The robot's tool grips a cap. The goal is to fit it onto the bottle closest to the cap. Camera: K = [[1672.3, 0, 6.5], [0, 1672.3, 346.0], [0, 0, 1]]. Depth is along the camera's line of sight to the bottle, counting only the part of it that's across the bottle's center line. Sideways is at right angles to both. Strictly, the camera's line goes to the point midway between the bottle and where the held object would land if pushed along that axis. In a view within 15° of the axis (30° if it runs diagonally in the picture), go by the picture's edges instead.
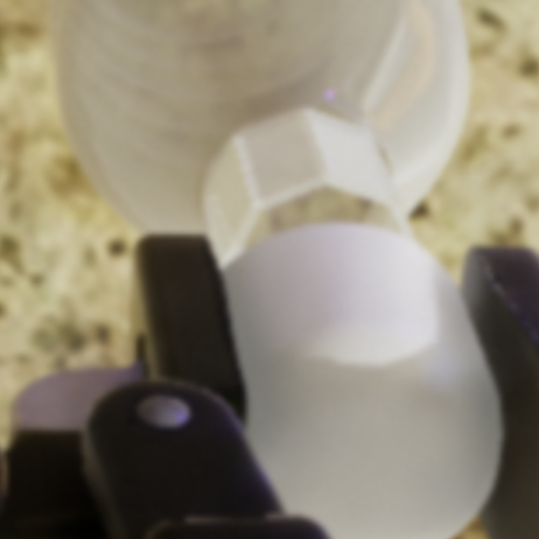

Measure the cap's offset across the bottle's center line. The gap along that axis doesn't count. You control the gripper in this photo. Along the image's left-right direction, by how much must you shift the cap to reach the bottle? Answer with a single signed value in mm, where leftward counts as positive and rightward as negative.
-2.1 mm
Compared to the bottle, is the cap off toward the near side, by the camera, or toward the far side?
Toward the near side, 4.2 mm.
